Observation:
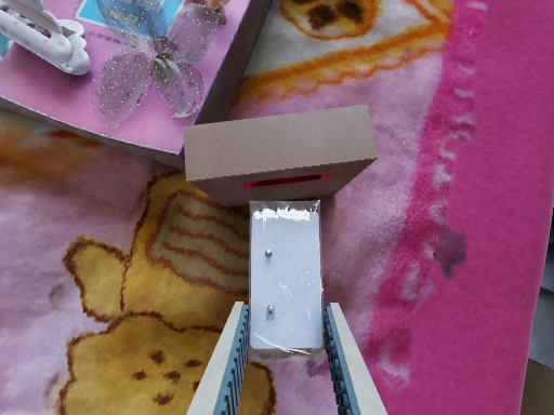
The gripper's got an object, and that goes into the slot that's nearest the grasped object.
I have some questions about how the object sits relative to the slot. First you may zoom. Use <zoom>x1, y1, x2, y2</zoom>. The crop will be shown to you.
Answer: <zoom>170, 110, 430, 370</zoom>
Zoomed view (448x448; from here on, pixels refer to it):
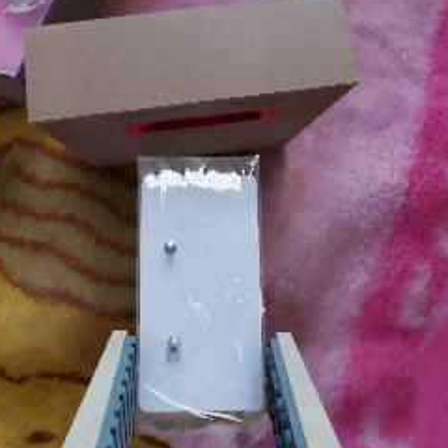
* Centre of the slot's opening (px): (200, 121)
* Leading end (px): (198, 155)
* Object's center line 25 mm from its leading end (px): (198, 236)
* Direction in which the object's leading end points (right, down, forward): [0.00, -0.99, 0.14]
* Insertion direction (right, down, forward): [-0.12, -0.98, 0.16]
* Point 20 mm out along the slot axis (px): (208, 182)
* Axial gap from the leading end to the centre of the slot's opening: 11 mm
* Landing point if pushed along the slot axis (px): (193, 121)
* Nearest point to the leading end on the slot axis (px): (205, 155)

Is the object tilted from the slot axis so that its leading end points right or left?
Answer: Right
